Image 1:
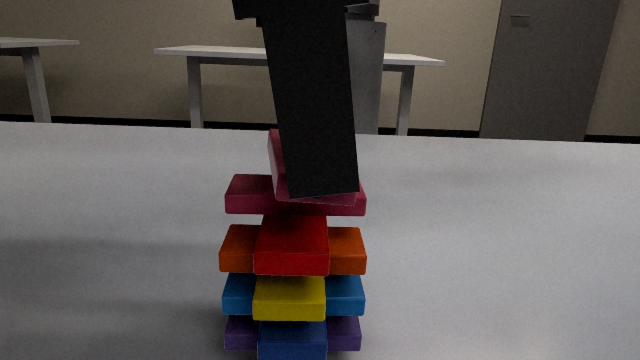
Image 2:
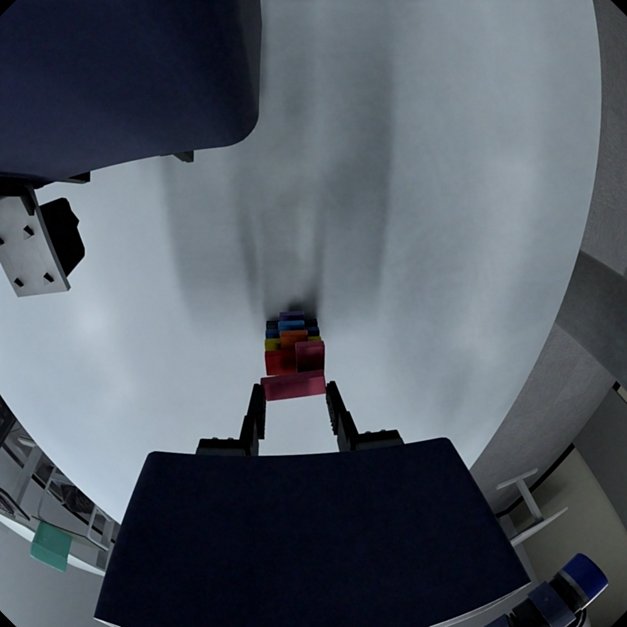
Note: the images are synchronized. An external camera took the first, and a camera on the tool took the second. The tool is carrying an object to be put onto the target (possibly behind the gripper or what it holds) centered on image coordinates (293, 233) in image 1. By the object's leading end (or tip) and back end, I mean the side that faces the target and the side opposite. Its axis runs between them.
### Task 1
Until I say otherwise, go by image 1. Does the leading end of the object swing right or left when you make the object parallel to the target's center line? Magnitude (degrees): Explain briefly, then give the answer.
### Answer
Leading end at (304, 173)
10 mm back along its center line: (309, 139)
If it were straight, that would be at (305, 139)
The difference has a component of 3.9 px right
At about 3.6 px/mm, that's 3.9 / 3.6 = 1.1 mm
Its back end leans asin(1.1 / 10) = 6° that way, so its leading end points left
Answer: right, 6°

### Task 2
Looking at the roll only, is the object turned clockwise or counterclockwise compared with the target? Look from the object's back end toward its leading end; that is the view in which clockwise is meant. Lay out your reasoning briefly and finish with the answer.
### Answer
Across its leading end, its midline runs from (270, 170) to (337, 175)
Matched to the target, that would run from (270, 168) to (338, 177)
So it's rolled about 9° counterclockwise
Answer: counterclockwise

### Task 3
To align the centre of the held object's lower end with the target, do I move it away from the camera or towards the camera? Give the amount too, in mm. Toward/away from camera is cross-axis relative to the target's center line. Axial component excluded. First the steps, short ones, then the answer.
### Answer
Image 1: leading end at (304, 173), target at (293, 233)
Image 2: leading end at (293, 382), target at (281, 365)
Let g be the gap along the axis, d the offset away from image 1's camera, and s the offset to the right in image 1
s ≈ 2.6 mm
In image 1 it looks 17.2 mm out along the axis: 0.89 g + 0.45 d - 0.01 s = 17.2
In image 2 it looks 8.3 mm across the axis (right is positive): 1.0 d + 0.04 s = 8.3
Solving: g = 15.2 mm, d = 8.2 mm
Answer: towards, 8.2 mm
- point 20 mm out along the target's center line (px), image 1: (294, 165)
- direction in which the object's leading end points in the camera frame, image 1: [-0.15, 0.93, 0.34]
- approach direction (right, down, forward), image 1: [-0.04, 0.94, 0.33]
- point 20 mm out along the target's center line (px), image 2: (281, 385)
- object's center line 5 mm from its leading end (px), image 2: (294, 387)
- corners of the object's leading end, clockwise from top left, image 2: (260, 377), (323, 368), (326, 386), (266, 394)
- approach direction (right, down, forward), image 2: [-0.11, -0.51, 0.85]
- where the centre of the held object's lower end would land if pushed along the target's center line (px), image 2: (292, 367)
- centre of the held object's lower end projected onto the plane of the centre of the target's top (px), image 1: (302, 221)

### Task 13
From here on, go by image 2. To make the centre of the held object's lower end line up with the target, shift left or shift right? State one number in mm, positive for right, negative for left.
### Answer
-8.3

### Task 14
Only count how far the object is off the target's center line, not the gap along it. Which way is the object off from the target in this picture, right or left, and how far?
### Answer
Right, 8.3 mm
